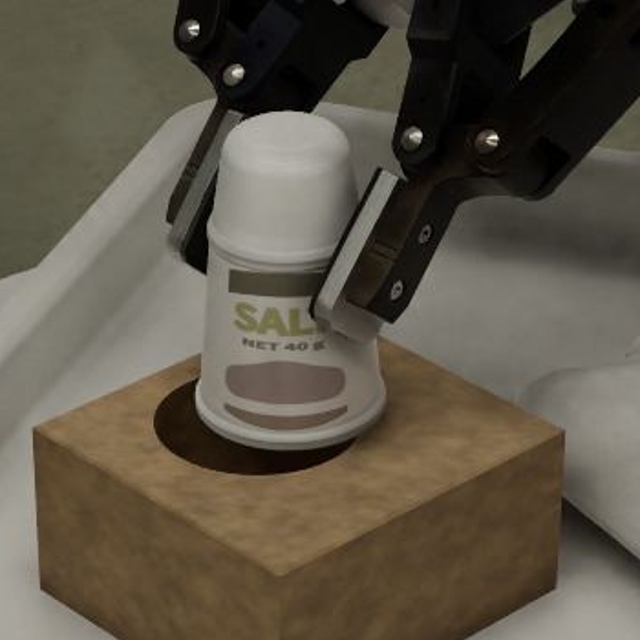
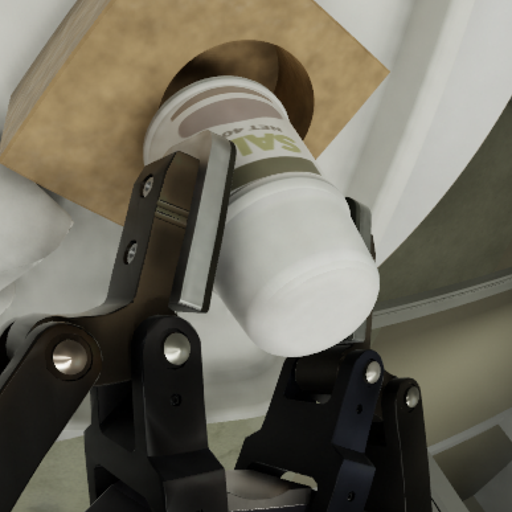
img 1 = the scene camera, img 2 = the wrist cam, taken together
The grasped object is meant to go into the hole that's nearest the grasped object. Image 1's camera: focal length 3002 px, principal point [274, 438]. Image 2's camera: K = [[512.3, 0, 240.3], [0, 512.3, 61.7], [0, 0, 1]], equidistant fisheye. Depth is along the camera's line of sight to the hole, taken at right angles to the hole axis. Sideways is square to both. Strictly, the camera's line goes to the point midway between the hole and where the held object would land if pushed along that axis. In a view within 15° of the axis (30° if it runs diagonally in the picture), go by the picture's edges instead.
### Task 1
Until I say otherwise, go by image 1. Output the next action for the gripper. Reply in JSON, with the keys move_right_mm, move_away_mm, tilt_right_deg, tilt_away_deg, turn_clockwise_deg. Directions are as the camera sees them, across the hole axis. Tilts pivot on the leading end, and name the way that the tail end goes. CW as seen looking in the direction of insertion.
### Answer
{"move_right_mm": -7.9, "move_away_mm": -6.7, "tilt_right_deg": 1, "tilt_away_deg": 1, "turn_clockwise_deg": 0}

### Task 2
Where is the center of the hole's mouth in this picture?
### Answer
[257, 420]

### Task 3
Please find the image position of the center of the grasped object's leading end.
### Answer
[290, 400]

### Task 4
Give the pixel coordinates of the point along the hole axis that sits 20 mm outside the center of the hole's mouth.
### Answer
[257, 347]

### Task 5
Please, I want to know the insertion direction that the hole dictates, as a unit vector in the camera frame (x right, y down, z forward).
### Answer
[0.00, 0.86, 0.52]

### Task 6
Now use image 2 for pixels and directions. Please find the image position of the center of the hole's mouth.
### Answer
[238, 118]

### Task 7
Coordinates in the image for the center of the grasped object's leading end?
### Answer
[217, 145]

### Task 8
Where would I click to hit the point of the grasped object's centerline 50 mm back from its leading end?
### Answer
[281, 252]

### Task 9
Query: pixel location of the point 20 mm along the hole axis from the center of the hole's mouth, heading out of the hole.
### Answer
[261, 152]

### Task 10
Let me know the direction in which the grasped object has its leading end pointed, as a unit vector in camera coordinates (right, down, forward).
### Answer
[-0.32, -0.34, 0.88]

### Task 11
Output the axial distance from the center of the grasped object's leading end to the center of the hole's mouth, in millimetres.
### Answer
1.5 mm

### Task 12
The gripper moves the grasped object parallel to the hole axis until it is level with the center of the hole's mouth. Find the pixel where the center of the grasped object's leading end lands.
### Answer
[216, 143]

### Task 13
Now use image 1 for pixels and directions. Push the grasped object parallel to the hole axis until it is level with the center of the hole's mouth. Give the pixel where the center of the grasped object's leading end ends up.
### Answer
[290, 406]
